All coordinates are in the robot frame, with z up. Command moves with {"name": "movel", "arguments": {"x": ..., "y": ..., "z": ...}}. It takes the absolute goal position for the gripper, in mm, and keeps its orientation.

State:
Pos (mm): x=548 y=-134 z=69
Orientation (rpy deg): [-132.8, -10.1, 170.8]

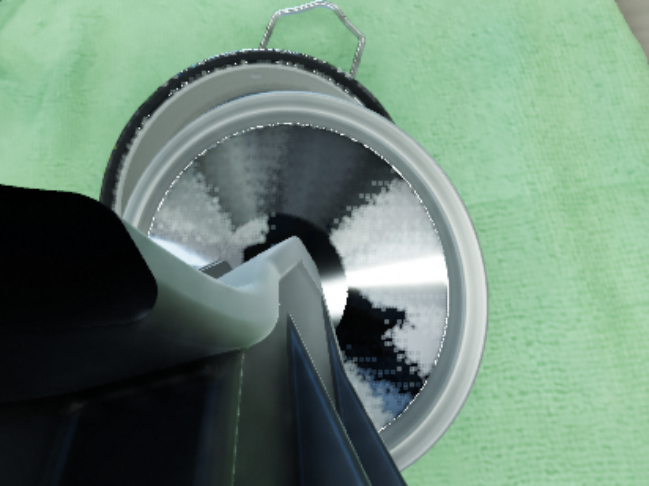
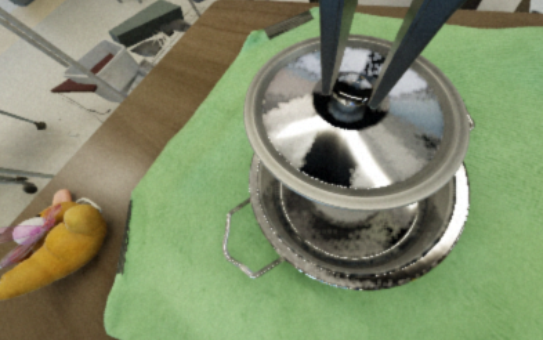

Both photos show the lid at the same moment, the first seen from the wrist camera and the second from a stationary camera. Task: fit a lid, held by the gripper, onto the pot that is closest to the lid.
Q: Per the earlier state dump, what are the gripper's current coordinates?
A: x=548 y=-134 z=69

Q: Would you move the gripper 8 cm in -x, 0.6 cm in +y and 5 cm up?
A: {"name": "movel", "arguments": {"x": 468, "y": -128, "z": 119}}

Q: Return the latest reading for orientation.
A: [-132.8, -10.1, 170.8]
